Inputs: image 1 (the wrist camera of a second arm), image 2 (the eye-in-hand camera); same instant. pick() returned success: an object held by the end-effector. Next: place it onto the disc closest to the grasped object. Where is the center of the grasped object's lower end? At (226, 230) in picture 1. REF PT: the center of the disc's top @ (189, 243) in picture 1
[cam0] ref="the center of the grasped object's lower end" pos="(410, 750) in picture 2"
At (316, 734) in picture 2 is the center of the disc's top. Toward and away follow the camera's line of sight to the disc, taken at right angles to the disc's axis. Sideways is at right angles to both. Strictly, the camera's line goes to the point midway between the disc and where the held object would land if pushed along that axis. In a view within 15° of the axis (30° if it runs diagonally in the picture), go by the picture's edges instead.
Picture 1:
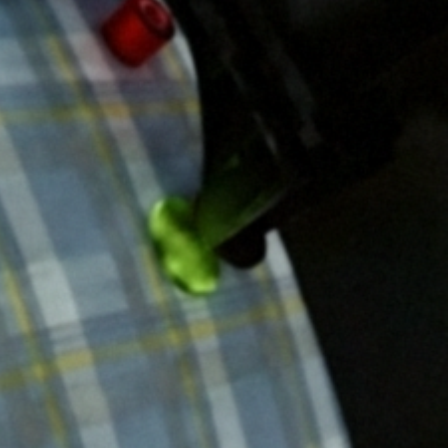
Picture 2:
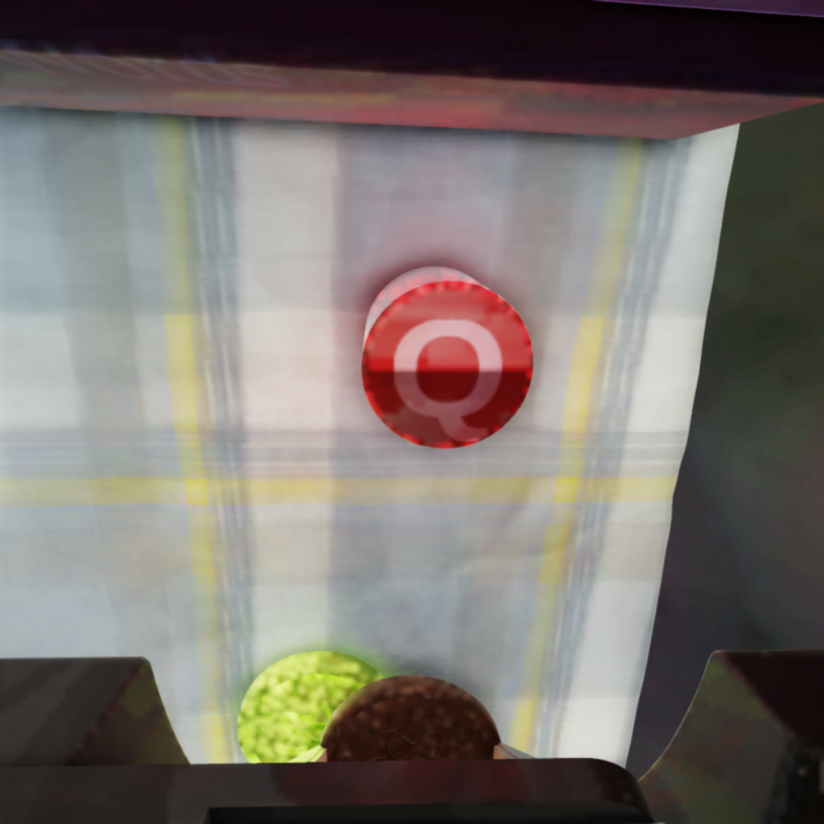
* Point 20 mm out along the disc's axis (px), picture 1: (217, 228)
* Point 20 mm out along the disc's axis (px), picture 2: (307, 810)
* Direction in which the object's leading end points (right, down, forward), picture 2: [-0.04, -0.11, 0.99]
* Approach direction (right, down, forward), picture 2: [-0.06, -0.34, 0.94]
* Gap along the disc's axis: 7 mm
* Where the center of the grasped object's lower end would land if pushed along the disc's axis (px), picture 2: (409, 727)
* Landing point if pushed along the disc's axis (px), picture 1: (217, 235)

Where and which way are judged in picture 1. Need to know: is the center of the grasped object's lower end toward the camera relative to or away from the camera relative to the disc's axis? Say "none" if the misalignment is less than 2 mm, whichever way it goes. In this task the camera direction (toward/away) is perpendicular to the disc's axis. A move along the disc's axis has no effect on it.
Away

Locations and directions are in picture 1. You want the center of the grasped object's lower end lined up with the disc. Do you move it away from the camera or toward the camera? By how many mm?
25 mm toward

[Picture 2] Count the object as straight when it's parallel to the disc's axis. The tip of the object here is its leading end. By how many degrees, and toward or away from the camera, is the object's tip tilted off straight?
13 degrees, away from the camera.

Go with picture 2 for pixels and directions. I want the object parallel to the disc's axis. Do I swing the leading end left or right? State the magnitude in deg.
1 degree left
